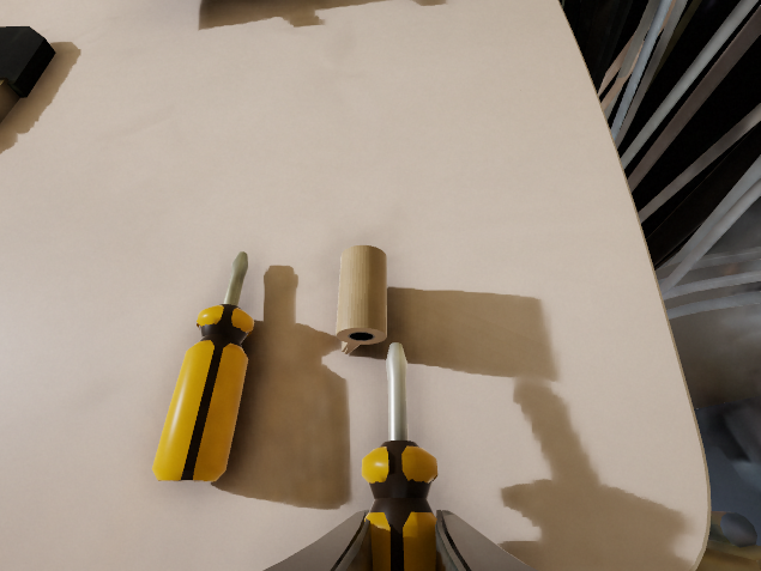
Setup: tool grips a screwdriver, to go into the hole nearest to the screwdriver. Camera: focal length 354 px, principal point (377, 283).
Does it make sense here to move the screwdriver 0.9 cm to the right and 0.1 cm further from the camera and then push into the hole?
No. That move goes the wrong way. Swing the screwdriver's rear end 7° further from the camera, pivoting on its leading end. Move the screwdriver 0.9 cm to the left and 0.1 cm further from the camera. Then guide it straight in.
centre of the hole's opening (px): (361, 336)
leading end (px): (395, 345)
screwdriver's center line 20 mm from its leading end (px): (398, 422)
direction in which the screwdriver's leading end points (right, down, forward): [0.00, -0.82, 0.57]
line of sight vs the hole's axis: 71°
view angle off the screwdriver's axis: 65°
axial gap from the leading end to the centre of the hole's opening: 0.3 cm
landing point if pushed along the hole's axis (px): (395, 335)
